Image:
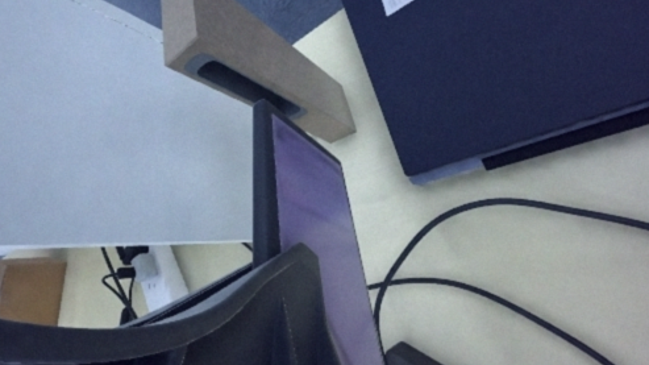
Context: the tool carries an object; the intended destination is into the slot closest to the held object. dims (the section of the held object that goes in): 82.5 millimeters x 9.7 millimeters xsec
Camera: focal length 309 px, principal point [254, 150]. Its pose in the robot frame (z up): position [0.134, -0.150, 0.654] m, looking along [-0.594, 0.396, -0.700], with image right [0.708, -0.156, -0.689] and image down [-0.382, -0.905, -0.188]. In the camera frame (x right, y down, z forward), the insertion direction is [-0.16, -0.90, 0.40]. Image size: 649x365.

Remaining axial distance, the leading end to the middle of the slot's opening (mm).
31 mm
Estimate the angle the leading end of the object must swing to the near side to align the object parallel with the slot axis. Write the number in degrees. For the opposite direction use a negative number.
+15
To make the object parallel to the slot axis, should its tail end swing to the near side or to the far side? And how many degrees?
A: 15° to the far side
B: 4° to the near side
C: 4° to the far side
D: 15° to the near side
A
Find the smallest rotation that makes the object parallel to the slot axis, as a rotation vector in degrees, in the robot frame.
[16, 0, -3]
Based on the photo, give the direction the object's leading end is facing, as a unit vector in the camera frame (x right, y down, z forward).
[-0.01, -0.80, 0.60]
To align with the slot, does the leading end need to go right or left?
Left
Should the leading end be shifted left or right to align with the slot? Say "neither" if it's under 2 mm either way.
Left
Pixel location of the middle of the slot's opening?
[256, 93]
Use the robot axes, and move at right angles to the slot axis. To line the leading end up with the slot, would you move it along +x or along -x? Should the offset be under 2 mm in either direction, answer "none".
-x
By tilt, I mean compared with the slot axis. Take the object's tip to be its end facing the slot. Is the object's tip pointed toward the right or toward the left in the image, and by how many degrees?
Toward the right, 6°
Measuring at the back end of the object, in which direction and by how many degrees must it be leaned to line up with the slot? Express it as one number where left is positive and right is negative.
-6°
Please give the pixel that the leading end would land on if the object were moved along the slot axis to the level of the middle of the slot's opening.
[291, 92]
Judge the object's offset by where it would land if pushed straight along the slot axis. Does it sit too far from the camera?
Yes.
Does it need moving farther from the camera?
No.
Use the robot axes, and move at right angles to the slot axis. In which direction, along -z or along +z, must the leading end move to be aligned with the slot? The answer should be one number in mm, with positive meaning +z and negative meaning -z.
+19
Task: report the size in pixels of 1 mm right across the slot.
1.6
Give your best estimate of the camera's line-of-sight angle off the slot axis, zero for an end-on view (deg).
57°
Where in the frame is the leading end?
[301, 134]
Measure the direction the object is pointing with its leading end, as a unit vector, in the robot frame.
[-0.06, 0.96, -0.27]
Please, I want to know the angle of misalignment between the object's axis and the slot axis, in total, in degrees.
16°
